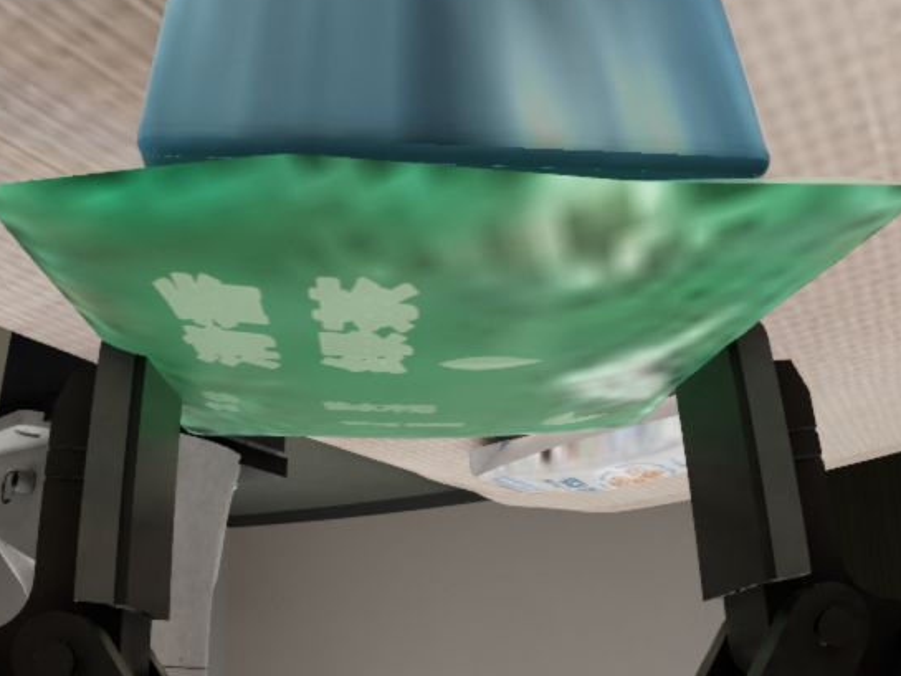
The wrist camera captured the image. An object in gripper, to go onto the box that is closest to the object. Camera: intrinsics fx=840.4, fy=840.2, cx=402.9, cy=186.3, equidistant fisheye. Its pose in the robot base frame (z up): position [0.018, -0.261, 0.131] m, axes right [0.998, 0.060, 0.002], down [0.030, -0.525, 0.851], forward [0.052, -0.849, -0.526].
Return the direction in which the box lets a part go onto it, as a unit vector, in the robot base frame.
[0.00, 0.00, -1.00]

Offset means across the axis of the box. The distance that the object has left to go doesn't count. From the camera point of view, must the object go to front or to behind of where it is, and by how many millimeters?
To behind, 5.0 mm

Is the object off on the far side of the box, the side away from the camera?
No

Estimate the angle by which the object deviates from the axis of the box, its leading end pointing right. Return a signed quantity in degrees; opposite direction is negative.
-1

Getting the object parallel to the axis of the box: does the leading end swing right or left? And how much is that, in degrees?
1° right

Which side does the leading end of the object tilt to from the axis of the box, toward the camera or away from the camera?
toward

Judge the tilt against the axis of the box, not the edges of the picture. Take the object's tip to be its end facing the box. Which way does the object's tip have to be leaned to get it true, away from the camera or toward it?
Away

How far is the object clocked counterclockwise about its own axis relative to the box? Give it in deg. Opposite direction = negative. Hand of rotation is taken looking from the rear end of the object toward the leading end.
0

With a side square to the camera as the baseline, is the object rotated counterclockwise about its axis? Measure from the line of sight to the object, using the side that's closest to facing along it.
no

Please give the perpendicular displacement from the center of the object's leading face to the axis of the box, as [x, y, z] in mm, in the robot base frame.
[0.6, -5.0, 0.0]

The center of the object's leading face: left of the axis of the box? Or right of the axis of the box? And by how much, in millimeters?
0.1 mm left

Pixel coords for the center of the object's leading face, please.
(432, 333)

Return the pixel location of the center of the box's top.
(432, 312)

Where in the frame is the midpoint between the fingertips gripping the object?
(437, 337)

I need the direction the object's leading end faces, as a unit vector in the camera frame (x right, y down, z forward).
[-0.02, -0.87, 0.49]

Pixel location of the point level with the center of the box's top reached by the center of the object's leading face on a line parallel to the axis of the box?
(432, 298)

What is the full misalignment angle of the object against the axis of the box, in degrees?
3
